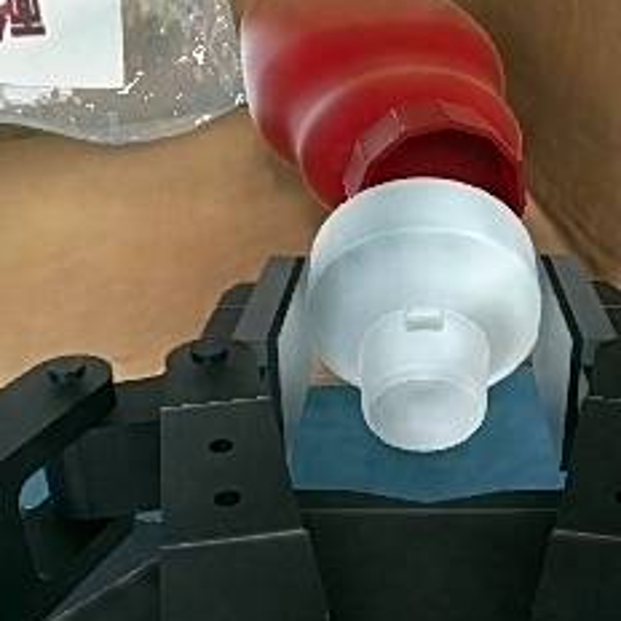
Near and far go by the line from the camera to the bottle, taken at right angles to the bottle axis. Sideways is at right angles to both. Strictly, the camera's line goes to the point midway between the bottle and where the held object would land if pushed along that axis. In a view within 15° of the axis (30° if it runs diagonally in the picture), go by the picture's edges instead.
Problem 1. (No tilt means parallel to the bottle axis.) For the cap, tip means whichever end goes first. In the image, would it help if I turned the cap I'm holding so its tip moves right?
No
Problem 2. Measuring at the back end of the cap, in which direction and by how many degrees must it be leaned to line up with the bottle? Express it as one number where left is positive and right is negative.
-15°
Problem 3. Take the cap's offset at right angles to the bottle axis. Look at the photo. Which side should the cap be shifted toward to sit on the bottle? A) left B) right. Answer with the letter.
B
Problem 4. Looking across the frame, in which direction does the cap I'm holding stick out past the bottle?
To the left.
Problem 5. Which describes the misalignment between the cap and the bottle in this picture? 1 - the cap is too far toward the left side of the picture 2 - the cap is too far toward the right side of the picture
1
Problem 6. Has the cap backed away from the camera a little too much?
Yes
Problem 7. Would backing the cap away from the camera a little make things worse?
Yes
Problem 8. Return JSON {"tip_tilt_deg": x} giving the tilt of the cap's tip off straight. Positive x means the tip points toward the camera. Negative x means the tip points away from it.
{"tip_tilt_deg": 5}
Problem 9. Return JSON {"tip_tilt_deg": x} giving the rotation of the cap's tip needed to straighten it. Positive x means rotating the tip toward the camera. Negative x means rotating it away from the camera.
{"tip_tilt_deg": -5}
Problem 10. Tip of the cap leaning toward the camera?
Yes
